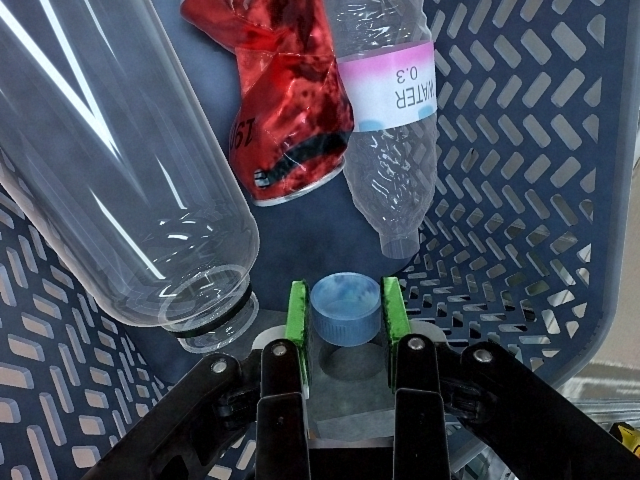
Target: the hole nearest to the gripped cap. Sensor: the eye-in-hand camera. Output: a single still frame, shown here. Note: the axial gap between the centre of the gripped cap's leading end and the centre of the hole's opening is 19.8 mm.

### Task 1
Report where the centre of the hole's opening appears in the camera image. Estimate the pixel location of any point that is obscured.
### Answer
(354, 352)
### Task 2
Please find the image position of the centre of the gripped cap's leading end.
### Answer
(347, 322)
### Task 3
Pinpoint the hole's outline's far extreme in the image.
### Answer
(349, 328)
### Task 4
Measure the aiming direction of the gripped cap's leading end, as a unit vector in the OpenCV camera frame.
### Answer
[0.07, 0.84, 0.54]
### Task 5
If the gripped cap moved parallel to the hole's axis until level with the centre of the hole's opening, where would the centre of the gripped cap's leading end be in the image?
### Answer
(355, 356)
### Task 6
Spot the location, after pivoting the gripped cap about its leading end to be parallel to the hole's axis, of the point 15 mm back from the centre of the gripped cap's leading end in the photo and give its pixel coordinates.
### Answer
(341, 294)
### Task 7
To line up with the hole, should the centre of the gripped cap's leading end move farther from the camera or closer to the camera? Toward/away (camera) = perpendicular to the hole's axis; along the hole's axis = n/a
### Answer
Farther
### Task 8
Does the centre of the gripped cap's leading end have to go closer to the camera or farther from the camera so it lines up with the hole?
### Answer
Farther
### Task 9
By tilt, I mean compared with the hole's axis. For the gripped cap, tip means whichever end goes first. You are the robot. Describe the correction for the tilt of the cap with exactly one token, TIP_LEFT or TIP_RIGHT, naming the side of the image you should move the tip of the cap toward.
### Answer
TIP_RIGHT
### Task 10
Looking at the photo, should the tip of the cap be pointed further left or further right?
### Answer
It should be pointed further right.
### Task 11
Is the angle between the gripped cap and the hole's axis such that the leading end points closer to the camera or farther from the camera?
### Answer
Farther
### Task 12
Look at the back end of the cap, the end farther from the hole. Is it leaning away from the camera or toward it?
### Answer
Toward it
